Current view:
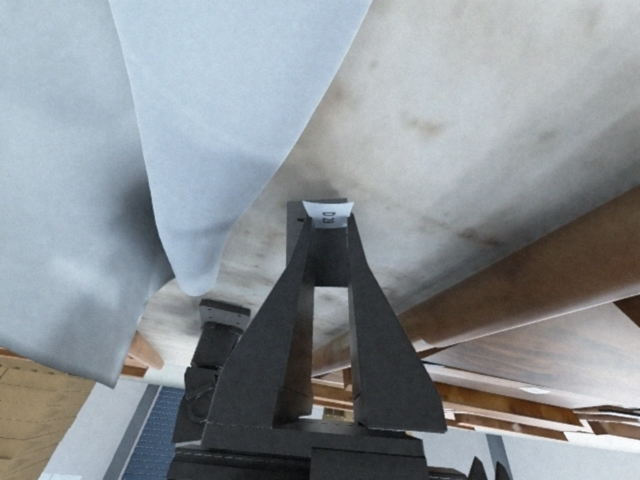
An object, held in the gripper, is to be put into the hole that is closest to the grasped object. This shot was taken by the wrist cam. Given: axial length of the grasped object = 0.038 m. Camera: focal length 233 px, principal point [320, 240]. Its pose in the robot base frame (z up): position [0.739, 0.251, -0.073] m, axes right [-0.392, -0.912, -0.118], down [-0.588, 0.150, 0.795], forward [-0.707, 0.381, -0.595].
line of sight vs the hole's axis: 17°
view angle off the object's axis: 14°

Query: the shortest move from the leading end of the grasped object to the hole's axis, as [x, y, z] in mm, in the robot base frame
[4.5, 8.9, -3.7]
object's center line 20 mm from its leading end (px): [329, 216]
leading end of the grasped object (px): [330, 227]

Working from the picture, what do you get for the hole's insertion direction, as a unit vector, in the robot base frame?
[-0.83, 0.20, -0.52]

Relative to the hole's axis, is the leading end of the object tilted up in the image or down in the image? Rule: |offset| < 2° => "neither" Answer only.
down
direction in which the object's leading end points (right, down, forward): [0.06, 0.19, 0.98]
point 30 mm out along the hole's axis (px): [297, 206]
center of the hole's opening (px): [313, 220]
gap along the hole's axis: 0.9 mm

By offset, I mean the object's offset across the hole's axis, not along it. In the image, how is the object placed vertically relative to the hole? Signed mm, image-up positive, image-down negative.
-4.5 mm

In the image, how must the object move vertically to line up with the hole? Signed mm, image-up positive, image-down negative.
+4.5 mm
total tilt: 9°
